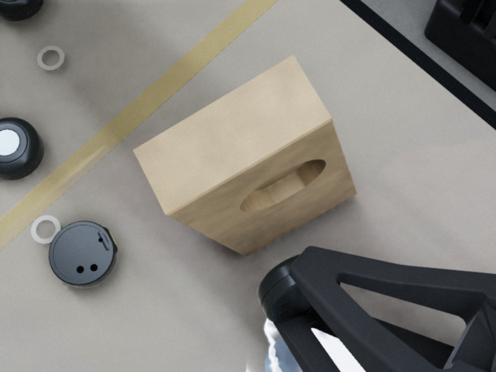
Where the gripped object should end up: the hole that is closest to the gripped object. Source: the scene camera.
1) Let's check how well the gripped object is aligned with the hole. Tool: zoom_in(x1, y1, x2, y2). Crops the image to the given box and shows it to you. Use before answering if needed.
zoom_in(180, 80, 410, 310)
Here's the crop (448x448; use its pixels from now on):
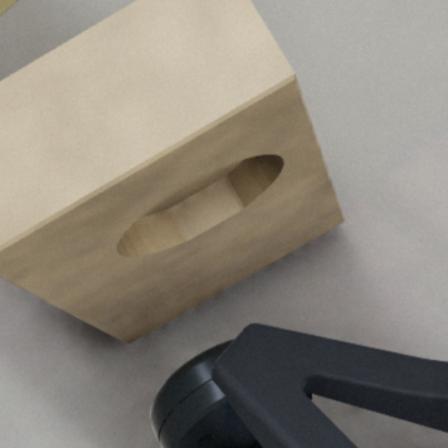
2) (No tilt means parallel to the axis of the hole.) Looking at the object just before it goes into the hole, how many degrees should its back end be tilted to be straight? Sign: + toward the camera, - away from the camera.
-16°
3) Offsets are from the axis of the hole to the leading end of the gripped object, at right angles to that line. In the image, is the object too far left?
Yes
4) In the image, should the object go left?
No
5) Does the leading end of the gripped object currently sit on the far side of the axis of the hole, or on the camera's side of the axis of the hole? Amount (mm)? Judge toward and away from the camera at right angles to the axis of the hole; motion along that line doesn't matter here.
Far side, 11.8 mm
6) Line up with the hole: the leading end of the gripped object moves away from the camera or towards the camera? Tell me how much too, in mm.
Towards, 11.8 mm
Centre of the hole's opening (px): [201, 207]
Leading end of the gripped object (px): [212, 372]
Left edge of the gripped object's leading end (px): [152, 406]
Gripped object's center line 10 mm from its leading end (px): [236, 416]
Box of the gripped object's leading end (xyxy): [150, 329, 272, 413]
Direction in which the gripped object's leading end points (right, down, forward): [-0.42, -0.73, 0.53]
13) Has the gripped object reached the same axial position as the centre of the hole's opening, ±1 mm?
No
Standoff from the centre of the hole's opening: 25.8 mm
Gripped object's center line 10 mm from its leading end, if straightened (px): [237, 419]
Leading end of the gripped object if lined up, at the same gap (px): [269, 328]
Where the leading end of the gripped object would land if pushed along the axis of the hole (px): [148, 255]
